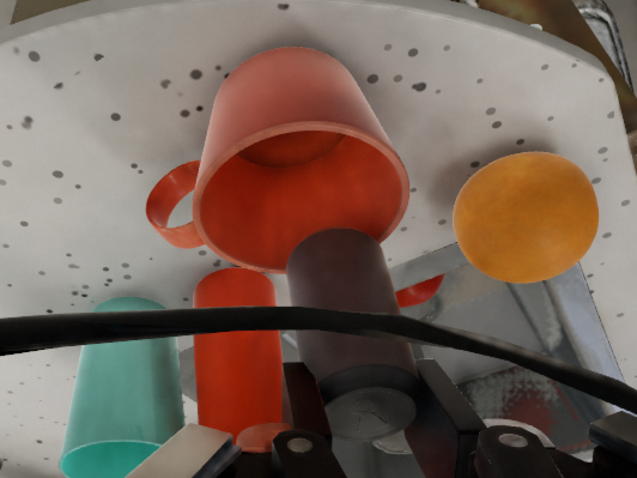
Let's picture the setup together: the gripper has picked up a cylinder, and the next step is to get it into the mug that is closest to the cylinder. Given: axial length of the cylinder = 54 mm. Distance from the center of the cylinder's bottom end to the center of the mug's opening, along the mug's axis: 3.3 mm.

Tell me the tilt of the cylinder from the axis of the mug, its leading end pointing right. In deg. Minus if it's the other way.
-1

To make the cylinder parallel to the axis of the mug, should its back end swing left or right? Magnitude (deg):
left, 1°

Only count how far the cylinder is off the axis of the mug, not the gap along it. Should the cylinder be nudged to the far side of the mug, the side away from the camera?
No

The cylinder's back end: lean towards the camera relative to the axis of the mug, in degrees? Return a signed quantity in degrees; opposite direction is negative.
7

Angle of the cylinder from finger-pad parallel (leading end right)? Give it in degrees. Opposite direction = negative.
-1

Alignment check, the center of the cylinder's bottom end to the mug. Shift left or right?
left

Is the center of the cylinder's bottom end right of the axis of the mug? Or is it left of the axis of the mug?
right
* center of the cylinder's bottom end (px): [332, 256]
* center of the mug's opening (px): [299, 208]
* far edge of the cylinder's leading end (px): [337, 286]
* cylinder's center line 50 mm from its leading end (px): [363, 401]
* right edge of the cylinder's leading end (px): [376, 248]
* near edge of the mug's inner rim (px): [285, 131]
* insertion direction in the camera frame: [-0.03, -0.80, 0.60]
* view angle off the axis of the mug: 47°
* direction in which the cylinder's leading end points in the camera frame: [-0.02, -0.71, 0.70]
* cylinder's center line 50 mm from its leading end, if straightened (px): [360, 415]
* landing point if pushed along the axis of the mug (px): [331, 247]
